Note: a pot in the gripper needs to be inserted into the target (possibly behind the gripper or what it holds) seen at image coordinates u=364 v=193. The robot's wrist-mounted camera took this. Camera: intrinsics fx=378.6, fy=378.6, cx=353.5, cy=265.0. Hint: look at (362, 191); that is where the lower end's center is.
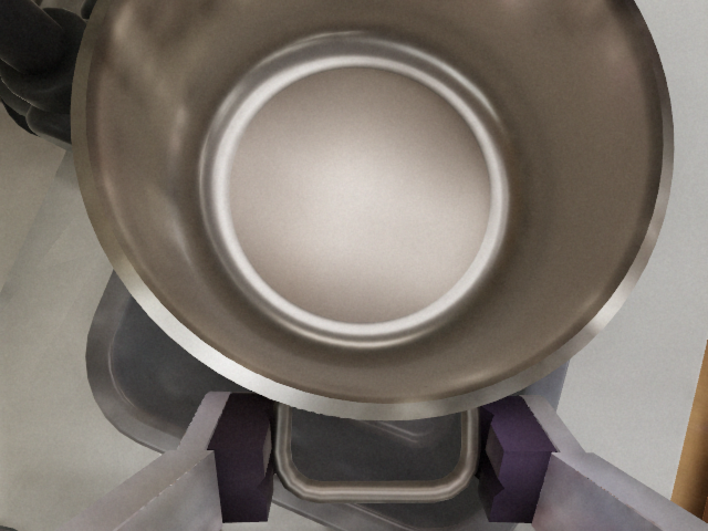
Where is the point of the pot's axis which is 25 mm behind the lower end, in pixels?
(371, 163)
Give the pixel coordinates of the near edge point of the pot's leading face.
(391, 341)
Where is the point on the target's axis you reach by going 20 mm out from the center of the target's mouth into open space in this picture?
(360, 174)
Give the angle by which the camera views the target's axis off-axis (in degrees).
20
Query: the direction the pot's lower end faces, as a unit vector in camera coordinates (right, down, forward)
[-0.08, 0.11, 0.99]
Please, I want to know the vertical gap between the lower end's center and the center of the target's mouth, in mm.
23
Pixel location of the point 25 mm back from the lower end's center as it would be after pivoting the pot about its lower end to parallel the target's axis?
(356, 160)
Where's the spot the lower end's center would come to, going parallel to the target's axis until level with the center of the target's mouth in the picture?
(366, 211)
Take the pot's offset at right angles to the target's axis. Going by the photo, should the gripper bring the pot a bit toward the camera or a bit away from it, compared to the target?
A bit away from the camera, 8 mm.
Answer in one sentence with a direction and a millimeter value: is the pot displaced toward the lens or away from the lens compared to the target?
It is displaced 8 mm toward the lens.
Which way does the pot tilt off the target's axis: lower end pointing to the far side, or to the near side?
Far side
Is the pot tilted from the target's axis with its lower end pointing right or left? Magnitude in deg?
9° left
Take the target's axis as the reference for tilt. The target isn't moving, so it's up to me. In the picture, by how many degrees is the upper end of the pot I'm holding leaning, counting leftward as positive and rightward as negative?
-9°
